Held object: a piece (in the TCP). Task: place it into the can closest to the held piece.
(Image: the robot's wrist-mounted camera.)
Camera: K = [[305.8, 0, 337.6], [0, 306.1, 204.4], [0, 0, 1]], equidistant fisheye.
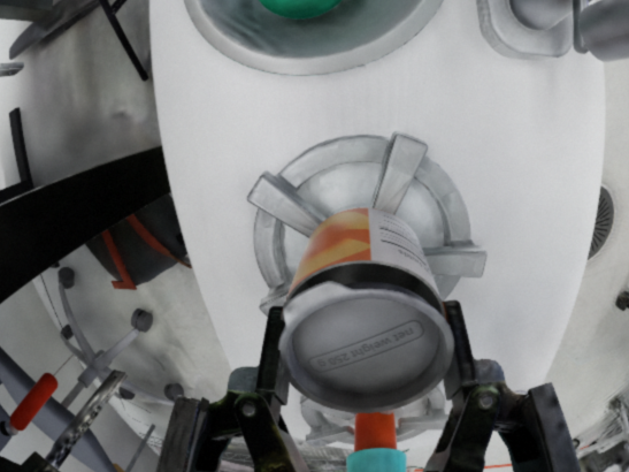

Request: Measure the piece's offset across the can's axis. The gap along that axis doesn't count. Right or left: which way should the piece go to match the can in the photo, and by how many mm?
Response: Left, 1 mm
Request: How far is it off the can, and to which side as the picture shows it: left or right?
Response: 1 mm to the right
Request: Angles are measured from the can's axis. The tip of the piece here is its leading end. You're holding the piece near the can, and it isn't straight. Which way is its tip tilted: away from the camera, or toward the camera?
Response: away
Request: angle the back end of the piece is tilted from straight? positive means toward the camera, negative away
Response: +2°
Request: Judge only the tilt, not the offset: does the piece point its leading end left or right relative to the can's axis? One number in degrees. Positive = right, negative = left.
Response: -1
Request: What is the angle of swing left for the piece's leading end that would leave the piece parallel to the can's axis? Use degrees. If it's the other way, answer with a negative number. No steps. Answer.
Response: -1
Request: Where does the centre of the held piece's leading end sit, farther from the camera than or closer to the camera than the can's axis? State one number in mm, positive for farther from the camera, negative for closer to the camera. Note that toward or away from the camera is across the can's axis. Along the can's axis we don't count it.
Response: 6
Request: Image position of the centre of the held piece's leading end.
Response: (366, 346)
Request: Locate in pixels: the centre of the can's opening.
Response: (363, 332)
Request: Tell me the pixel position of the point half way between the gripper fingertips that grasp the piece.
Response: (363, 304)
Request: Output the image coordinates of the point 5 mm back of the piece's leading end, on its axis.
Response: (366, 355)
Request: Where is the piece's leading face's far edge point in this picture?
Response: (365, 393)
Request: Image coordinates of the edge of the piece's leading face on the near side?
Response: (366, 281)
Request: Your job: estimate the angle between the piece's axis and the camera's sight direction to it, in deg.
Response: 42°
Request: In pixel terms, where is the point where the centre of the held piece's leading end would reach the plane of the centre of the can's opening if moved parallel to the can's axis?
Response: (366, 343)
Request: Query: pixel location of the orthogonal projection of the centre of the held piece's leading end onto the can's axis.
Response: (363, 335)
